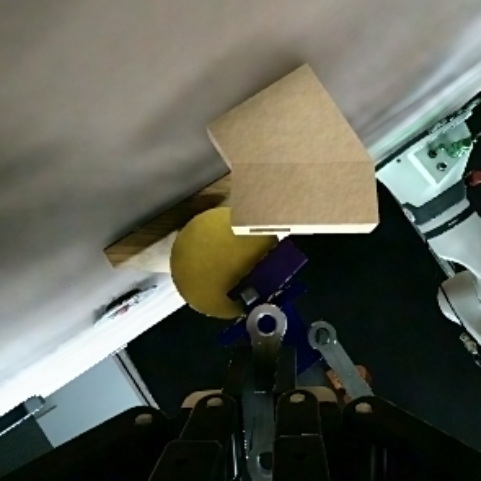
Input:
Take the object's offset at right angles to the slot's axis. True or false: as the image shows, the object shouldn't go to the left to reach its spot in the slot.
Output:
True
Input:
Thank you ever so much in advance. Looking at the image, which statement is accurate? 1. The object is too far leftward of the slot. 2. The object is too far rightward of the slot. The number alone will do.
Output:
1
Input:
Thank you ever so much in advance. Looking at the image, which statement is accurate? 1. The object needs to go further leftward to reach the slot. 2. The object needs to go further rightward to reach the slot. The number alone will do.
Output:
2
